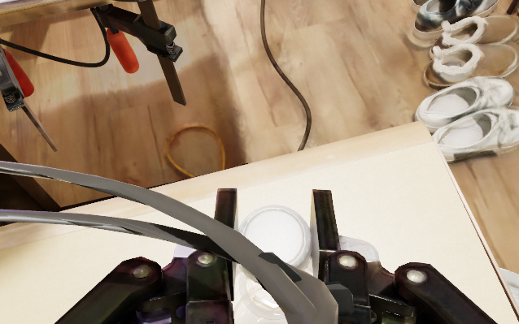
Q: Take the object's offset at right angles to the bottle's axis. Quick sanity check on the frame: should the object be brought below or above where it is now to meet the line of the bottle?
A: Below
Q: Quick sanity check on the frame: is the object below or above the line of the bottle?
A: Above
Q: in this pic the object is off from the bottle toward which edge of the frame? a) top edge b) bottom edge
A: a
